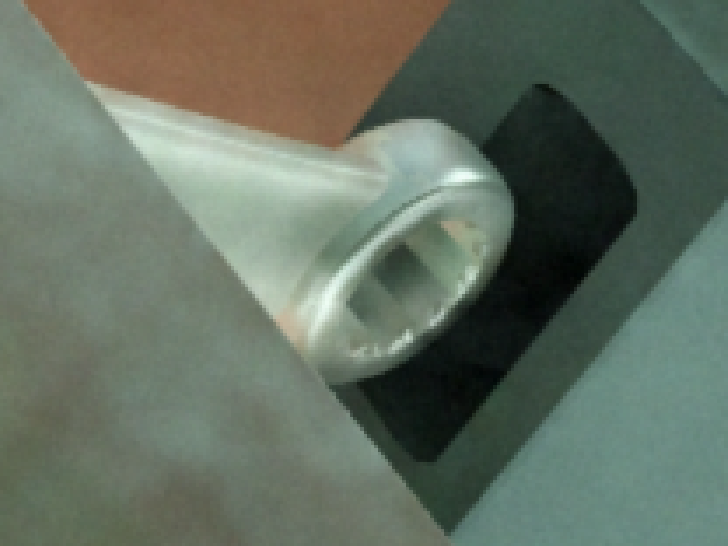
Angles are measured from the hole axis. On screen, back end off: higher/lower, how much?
Lower, 2°

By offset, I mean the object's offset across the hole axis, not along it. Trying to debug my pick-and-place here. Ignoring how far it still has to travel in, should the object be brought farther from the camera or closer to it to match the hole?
Closer

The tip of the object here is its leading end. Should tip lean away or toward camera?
toward
